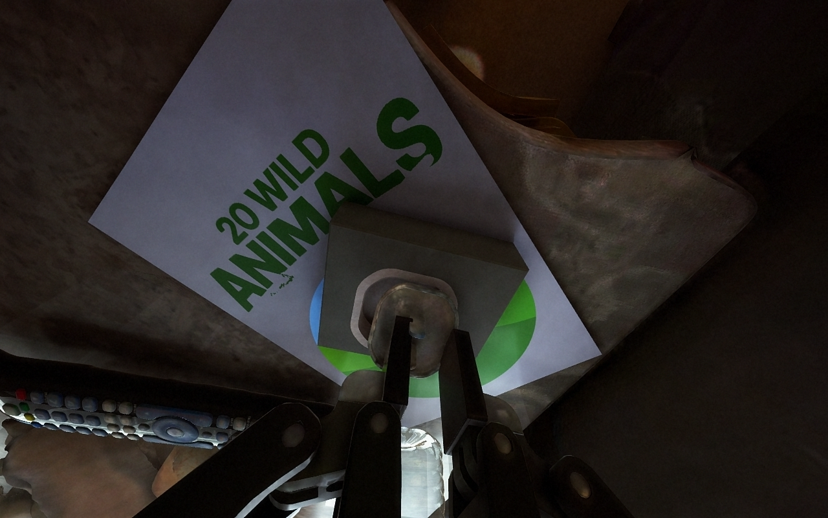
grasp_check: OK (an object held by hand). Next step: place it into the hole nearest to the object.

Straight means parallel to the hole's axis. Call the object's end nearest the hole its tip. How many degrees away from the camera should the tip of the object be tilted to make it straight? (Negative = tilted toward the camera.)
-20°
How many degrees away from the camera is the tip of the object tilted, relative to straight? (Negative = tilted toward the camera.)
20°
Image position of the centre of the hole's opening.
[402, 317]
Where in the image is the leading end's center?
[412, 329]
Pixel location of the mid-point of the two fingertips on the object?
[426, 339]
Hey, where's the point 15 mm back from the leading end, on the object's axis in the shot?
[412, 349]
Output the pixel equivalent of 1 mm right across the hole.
2.3
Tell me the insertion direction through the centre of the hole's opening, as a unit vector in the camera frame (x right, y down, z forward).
[0.02, -0.53, 0.85]
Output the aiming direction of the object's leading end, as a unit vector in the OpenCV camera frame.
[0.00, -0.21, 0.98]
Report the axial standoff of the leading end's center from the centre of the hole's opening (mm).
7.0 mm
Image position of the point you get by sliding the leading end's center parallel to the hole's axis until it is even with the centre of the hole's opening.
[413, 317]
